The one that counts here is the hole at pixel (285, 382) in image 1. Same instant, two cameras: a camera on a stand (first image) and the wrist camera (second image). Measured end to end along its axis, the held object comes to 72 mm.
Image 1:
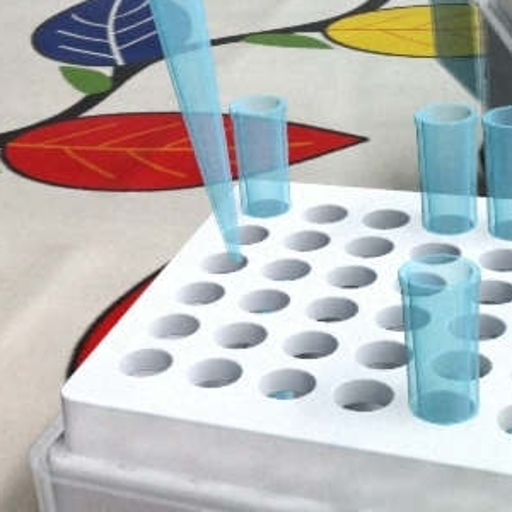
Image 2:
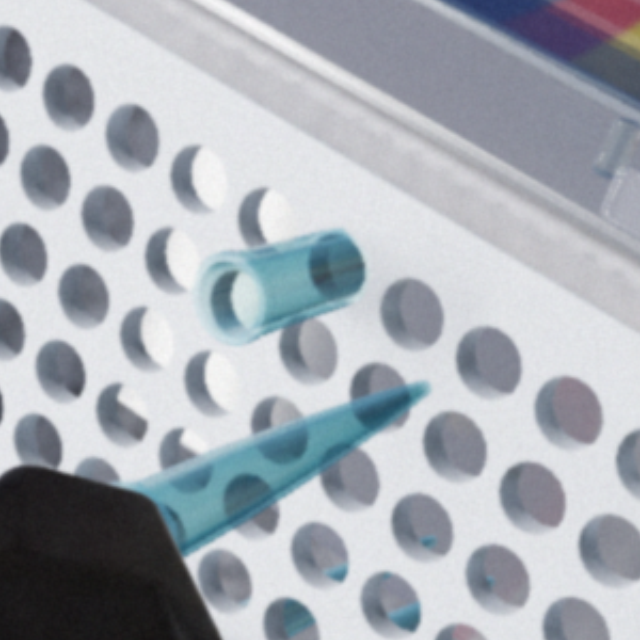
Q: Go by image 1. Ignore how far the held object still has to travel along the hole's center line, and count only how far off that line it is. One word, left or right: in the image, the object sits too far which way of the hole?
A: left

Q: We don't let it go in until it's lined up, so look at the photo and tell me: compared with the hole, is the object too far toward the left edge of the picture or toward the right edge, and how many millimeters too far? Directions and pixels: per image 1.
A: Toward the left edge, 5.2 mm

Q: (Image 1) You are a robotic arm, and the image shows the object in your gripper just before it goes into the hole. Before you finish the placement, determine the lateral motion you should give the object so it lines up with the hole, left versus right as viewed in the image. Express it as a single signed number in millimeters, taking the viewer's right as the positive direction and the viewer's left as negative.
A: +5.2 mm

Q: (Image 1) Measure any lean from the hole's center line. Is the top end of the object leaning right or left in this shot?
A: Left.

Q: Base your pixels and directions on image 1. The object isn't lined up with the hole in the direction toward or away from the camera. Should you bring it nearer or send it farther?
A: Farther
